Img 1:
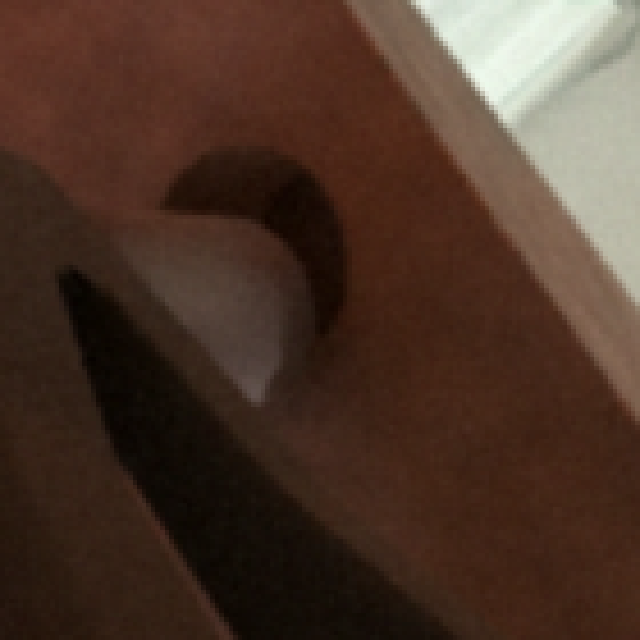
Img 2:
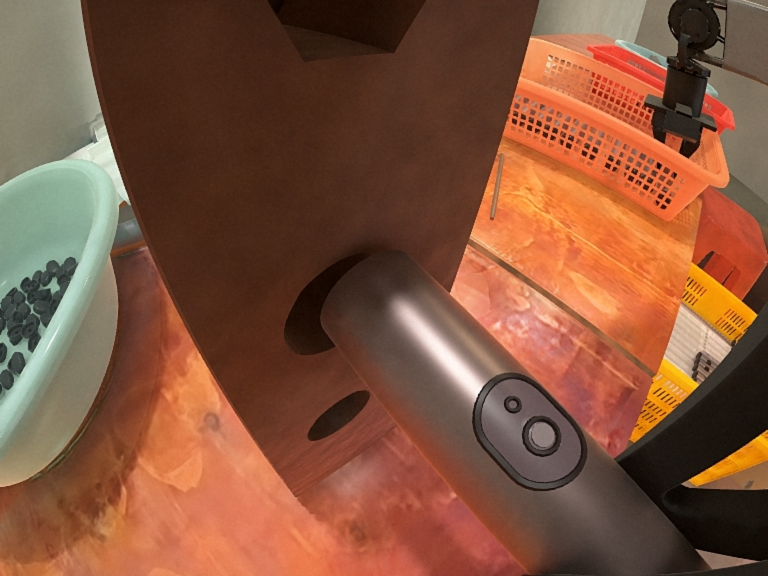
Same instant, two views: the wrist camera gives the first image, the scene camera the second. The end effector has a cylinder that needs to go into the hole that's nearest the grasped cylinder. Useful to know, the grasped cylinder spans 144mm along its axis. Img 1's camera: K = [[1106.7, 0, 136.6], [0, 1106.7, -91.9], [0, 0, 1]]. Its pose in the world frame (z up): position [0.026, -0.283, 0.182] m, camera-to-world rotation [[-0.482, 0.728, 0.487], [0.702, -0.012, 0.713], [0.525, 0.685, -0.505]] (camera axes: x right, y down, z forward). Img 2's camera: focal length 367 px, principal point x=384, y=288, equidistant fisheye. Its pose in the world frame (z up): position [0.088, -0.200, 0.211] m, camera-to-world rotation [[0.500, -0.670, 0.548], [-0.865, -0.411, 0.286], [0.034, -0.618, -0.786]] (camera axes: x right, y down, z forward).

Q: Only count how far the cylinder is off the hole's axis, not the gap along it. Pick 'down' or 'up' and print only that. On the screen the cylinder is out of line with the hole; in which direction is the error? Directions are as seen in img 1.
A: down
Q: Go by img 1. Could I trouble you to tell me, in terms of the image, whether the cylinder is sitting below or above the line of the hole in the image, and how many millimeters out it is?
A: Below, 6.4 mm
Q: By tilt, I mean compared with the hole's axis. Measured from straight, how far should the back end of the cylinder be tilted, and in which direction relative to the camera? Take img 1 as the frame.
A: 3°, away from the camera
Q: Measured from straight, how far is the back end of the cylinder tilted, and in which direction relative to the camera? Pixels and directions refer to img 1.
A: 3°, toward the camera
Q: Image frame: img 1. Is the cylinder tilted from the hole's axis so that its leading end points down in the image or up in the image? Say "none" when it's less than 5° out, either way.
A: none
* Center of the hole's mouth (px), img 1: x=245, y=255
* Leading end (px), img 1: x=228, y=310
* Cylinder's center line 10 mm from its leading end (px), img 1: x=196, y=313
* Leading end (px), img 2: x=369, y=295
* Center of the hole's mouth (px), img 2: x=340, y=307
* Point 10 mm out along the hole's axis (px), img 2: x=370, y=339
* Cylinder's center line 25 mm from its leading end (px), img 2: x=453, y=389
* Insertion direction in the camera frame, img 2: [-0.64, -0.62, 0.46]
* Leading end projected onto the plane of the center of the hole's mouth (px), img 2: x=356, y=283
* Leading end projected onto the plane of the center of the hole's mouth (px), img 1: x=241, y=308
